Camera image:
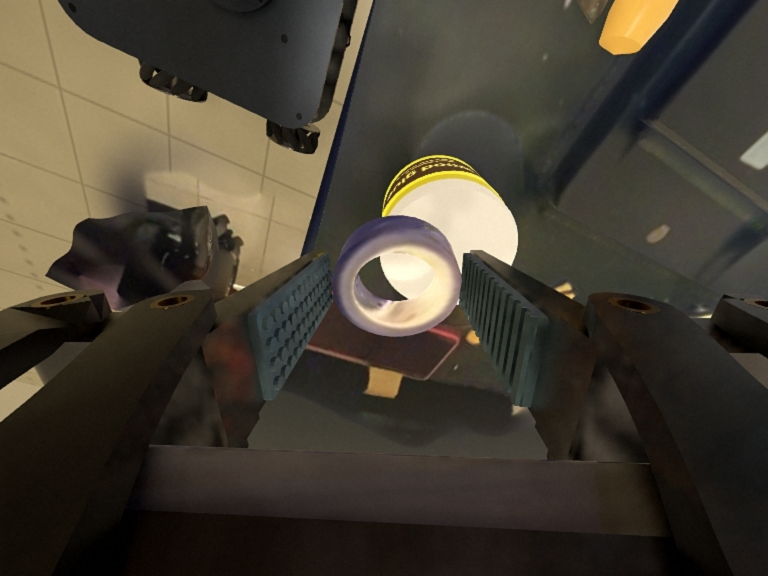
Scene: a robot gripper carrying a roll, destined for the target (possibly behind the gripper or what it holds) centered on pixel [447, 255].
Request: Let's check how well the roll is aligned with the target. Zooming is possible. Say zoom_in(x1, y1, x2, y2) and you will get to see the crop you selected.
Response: zoom_in(180, 0, 600, 420)
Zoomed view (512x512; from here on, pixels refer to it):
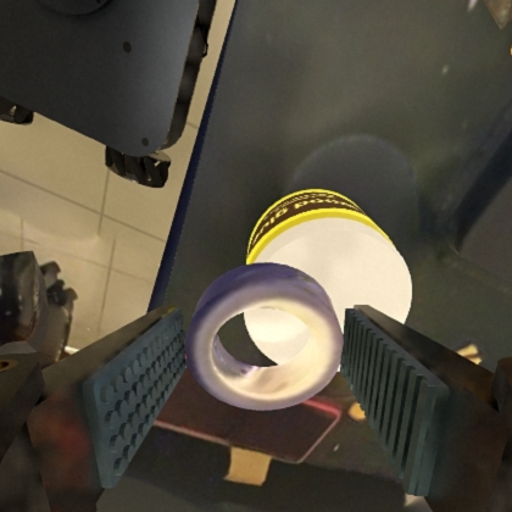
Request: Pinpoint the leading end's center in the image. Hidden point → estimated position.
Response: (263, 329)
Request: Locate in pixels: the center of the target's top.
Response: (325, 311)
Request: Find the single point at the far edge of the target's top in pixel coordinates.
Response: (331, 374)
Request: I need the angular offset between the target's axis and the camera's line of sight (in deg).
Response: 31
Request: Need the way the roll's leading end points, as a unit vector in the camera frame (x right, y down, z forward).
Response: [0.03, -0.58, 0.82]
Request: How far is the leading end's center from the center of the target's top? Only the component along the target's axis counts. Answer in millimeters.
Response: 25.3 mm
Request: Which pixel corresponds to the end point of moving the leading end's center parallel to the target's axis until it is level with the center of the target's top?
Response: (264, 299)
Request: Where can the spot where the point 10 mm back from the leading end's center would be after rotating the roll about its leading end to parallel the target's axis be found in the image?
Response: (263, 344)
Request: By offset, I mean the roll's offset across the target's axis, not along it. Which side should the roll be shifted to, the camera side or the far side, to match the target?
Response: The far side, 11.5 mm.
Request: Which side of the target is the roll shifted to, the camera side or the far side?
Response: The camera side, 11.5 mm.
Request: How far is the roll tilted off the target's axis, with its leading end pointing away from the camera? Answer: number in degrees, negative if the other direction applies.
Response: 0
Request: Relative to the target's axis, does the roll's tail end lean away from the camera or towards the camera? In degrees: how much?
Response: 0°
